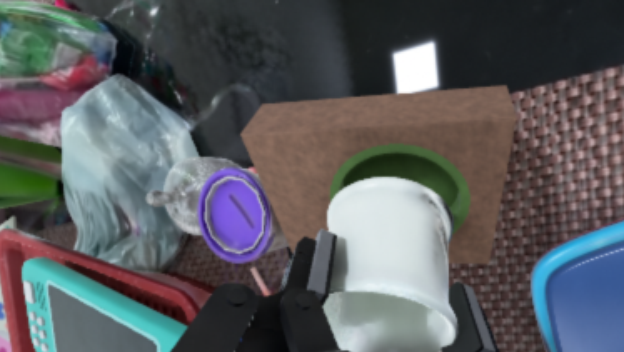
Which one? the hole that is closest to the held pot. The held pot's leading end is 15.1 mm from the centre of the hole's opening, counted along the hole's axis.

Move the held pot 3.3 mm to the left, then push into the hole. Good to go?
No. That move goes the wrong way. Swing the held pot's back end 4.0 degrees nearer to the camera, pivoting on its leading end. Shift the held pot 3.3 mm to the right. Then guide it straight in.

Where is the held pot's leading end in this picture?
(389, 222)

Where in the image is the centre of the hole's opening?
(397, 205)

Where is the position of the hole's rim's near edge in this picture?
(404, 152)

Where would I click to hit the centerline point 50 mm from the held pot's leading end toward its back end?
(378, 307)

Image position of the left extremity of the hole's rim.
(337, 198)

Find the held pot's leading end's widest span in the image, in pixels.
124 px

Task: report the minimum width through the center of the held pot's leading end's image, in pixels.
83 px

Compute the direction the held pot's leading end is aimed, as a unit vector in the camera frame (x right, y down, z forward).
[0.14, -0.78, 0.61]

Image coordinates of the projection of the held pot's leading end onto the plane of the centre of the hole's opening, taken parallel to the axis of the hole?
(392, 203)

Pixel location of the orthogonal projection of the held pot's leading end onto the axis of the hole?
(395, 224)

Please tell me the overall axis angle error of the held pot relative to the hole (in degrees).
4.0 degrees
